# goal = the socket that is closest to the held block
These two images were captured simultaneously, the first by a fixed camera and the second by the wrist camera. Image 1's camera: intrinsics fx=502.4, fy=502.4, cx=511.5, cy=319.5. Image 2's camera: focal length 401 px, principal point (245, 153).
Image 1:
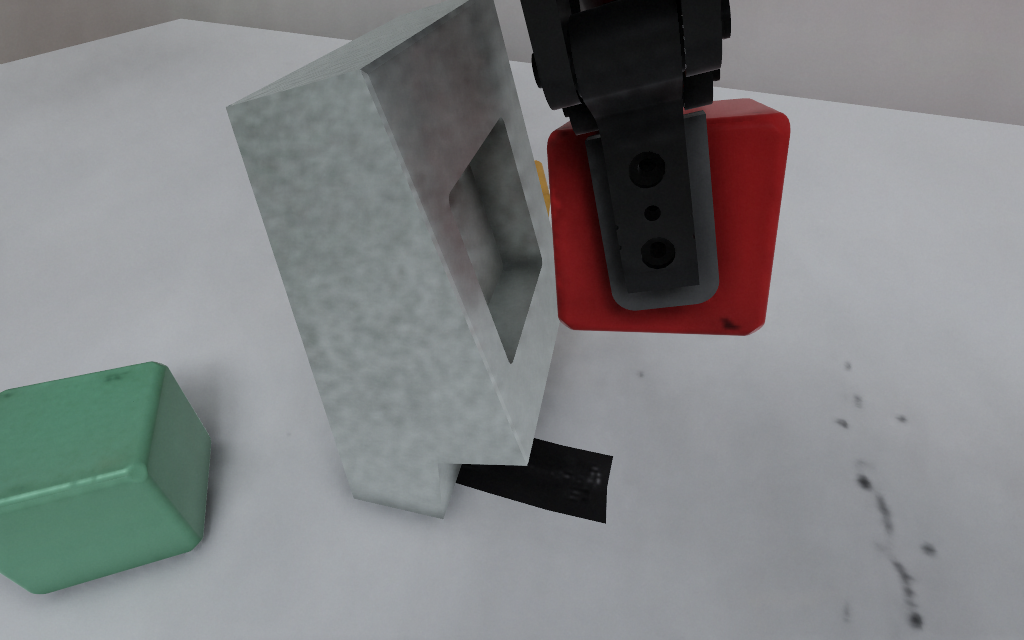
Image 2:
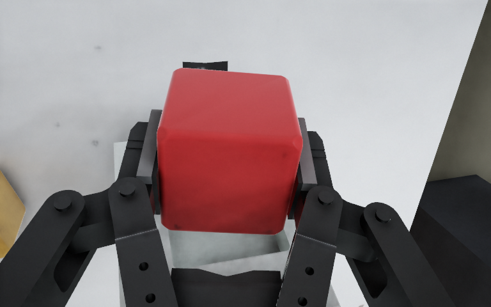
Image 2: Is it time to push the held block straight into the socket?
No. Swing the held block's back end 7° toward the viewer, pivoting on its leading end. Roll it 14° anticlockwise, as seen from its back end. Move the held block 0.0040 m away from the viewer. Then push it straight in.
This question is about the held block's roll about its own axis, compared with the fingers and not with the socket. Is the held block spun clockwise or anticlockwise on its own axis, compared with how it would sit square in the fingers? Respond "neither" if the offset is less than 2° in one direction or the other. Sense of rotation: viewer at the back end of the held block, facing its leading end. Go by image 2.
neither
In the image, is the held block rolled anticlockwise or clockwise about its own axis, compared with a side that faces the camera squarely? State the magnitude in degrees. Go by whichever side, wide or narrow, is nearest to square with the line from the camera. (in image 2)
anticlockwise, 2°
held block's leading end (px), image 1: (567, 214)
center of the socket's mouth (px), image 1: (506, 237)
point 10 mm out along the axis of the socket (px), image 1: (540, 233)
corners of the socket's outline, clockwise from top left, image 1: (502, 114), (543, 262), (511, 368), (446, 197)
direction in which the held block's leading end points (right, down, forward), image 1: [-0.96, -0.03, 0.28]
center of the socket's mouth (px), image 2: (222, 211)
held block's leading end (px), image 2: (223, 193)
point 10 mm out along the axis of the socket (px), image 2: (223, 198)
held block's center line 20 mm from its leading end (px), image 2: (226, 157)
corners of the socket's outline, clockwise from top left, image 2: (160, 177), (260, 166), (291, 250), (173, 270)
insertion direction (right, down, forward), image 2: [-0.11, 0.71, 0.70]
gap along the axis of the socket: 0.0185 m
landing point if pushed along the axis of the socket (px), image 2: (220, 218)
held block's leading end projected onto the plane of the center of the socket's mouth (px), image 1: (504, 223)
